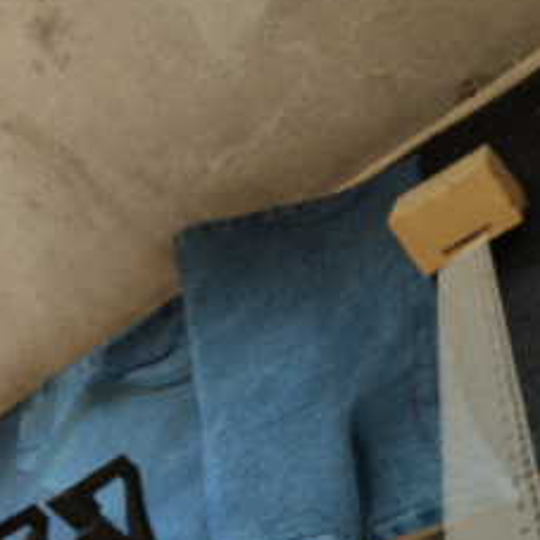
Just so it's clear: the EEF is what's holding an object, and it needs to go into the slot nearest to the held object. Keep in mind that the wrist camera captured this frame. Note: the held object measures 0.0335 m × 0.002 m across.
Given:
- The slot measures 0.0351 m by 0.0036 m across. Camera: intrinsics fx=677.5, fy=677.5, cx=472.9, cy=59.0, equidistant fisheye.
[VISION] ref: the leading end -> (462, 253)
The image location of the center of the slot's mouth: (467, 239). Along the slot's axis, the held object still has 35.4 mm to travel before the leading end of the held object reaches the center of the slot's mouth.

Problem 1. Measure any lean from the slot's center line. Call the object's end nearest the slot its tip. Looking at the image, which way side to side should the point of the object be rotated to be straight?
Right
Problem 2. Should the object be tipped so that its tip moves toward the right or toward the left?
Its tip should move toward the right.
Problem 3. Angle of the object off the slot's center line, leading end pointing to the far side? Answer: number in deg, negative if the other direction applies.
0.7
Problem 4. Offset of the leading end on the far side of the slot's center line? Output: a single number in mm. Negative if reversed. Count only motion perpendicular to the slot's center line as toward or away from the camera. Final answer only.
-6
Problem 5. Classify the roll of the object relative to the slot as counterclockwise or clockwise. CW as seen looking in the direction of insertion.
counterclockwise
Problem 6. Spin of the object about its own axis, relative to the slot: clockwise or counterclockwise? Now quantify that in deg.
counterclockwise, 10.0°
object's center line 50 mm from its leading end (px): (467, 295)
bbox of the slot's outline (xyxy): [441, 221, 492, 255]
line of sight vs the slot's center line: 21.5°
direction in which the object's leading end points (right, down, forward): [-0.06, -0.11, 0.99]
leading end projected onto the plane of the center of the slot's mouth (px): (465, 229)
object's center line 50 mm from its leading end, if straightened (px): (456, 295)
